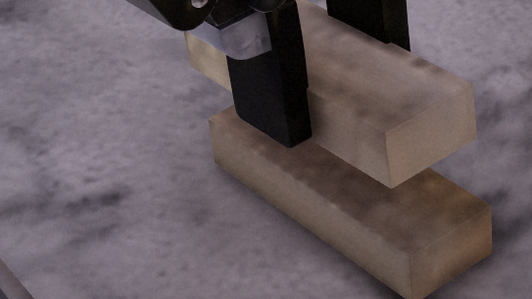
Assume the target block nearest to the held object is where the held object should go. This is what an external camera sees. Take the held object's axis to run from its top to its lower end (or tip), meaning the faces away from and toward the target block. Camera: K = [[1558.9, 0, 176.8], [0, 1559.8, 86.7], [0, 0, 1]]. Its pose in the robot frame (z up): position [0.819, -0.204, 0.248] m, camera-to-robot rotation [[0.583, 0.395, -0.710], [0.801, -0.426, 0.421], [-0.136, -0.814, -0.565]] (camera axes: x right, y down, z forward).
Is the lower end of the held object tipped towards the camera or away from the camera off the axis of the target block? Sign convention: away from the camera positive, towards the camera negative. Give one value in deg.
-3
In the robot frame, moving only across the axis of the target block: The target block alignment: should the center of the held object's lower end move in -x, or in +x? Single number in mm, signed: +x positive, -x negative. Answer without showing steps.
-0.5
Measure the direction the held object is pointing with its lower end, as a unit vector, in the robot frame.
[0.05, 0.00, -1.00]
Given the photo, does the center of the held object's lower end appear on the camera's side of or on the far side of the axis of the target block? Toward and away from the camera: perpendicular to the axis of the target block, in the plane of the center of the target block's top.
camera's side
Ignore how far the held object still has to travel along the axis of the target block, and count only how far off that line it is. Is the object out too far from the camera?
No
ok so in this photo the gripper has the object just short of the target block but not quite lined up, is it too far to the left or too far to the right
too far to the left
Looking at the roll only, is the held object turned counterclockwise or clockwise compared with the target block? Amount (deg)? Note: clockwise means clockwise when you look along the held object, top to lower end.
1° clockwise
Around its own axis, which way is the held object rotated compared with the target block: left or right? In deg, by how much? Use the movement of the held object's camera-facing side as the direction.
1° left
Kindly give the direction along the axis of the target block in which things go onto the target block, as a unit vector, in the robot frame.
[0.00, 0.00, -1.00]
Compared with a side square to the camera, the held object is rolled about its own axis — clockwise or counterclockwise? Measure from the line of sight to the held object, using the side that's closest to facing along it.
counterclockwise
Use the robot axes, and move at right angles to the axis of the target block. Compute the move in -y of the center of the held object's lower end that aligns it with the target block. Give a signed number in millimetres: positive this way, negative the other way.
-3.6
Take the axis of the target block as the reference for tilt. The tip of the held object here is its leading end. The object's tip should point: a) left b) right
a
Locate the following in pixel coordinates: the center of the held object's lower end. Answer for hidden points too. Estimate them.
x=324, y=100
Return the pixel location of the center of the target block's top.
x=341, y=159
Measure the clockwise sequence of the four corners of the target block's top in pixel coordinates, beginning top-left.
x=205, y=118, x=283, y=75, x=493, y=204, x=409, y=258
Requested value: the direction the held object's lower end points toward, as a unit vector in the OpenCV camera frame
[0.17, 0.83, 0.52]
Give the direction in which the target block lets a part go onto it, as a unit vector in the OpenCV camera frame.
[0.14, 0.81, 0.56]
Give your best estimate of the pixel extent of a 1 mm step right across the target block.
4.2
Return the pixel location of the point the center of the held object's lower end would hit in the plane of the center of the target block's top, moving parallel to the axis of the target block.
x=331, y=166
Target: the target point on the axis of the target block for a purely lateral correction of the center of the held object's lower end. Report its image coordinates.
x=334, y=93
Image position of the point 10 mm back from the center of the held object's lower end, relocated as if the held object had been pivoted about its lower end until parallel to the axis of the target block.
x=321, y=65
